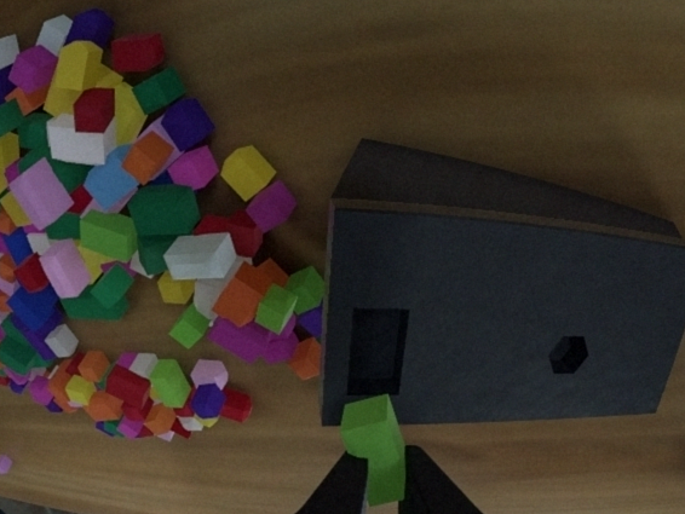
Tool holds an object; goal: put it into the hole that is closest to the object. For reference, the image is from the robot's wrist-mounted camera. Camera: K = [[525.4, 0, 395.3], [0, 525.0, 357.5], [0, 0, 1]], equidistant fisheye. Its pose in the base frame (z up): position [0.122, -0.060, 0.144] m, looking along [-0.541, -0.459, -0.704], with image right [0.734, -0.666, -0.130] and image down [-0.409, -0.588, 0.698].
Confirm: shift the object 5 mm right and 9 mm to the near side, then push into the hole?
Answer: Not yet. Swing the object's rear end 10° right and 8° to the far side, pivoting on its leading end. Twist it 22° clockwise, as seen from its rear end. Then make that move, and guide it straight in.

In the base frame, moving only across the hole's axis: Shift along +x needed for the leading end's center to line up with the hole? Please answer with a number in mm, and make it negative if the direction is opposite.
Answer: 8

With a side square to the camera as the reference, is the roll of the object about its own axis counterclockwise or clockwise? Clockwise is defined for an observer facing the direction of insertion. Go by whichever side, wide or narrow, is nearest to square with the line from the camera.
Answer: Counterclockwise

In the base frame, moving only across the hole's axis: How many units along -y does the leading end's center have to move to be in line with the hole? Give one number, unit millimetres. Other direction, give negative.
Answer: -6

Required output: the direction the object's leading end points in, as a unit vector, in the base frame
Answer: [-0.34, -0.21, -0.92]

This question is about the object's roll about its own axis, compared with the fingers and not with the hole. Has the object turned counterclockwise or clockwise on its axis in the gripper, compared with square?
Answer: Counterclockwise

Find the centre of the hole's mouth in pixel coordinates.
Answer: (377,353)

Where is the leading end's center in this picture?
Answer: (379,436)

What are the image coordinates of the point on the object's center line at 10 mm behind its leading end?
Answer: (377,467)

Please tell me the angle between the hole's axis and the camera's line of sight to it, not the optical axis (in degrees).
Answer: 28

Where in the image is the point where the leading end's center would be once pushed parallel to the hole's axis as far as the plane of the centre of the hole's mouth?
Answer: (368,398)

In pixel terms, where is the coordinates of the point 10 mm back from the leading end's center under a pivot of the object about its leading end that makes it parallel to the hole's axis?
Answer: (390,471)

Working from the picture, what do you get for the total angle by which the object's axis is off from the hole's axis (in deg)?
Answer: 13
